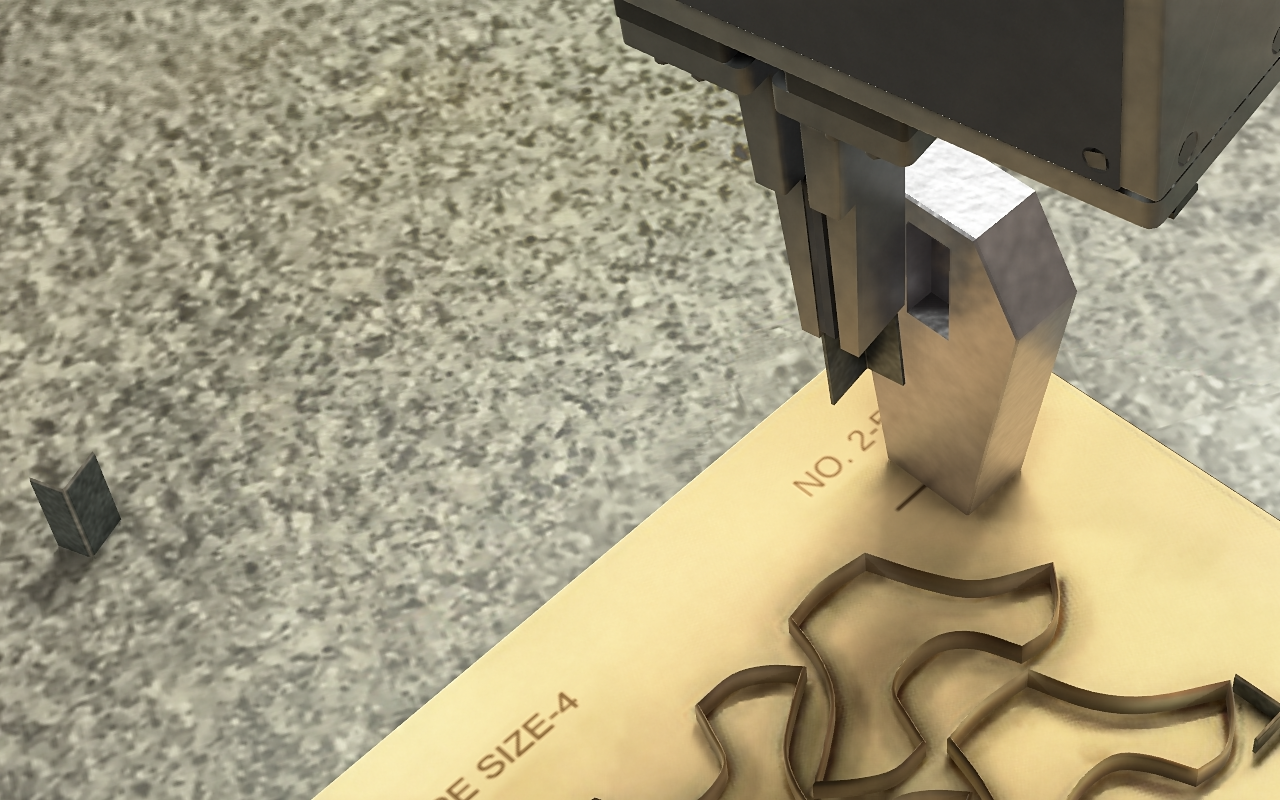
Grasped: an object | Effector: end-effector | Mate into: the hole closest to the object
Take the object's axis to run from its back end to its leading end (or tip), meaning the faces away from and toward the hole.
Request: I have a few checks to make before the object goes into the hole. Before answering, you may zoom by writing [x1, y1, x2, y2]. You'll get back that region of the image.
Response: [770, 160, 1020, 410]
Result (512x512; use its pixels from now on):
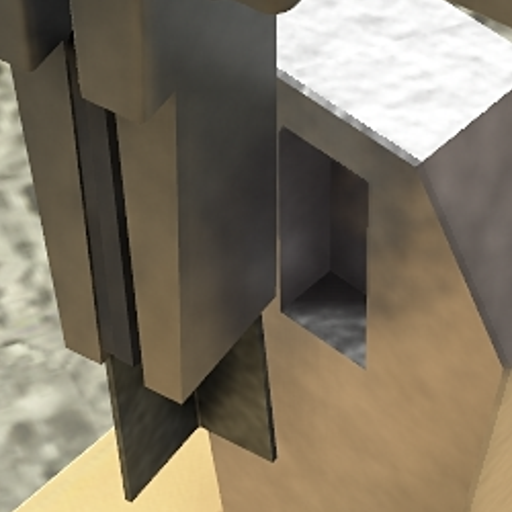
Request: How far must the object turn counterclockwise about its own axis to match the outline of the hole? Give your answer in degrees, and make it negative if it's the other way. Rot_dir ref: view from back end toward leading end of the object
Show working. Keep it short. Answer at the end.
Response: Across its leading end, its midline runs from [187, 334] to [268, 374]
Matched to the hole, that would run from [186, 333] to [268, 376]
So it's rolled about 2° counterclockwise
=> -2
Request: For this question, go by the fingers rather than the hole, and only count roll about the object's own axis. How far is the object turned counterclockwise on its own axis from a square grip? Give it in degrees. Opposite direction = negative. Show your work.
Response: Across its leading end, its midline runs from [187, 334] to [268, 374]
Square in the fingers, that would run from [186, 334] to [268, 375]
So it's rolled about 1° counterclockwise
=> 1
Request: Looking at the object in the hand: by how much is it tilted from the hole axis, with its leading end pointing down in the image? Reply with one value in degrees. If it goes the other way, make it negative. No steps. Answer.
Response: -8
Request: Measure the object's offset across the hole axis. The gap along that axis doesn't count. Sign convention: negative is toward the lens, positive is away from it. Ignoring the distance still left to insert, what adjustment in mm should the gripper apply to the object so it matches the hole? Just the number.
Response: -6.5
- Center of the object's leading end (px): [227, 354]
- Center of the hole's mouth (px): [322, 248]
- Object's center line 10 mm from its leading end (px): [165, 424]
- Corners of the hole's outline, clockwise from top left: [278, 122], [368, 181], [365, 370], [279, 311]
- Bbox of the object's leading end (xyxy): [176, 248, 277, 457]
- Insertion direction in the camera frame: [0.72, -0.57, 0.39]
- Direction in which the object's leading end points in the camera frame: [0.62, -0.66, 0.42]
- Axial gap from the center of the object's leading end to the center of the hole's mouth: 11.5 mm
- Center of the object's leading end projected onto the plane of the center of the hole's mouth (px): [310, 287]
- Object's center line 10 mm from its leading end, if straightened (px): [154, 414]
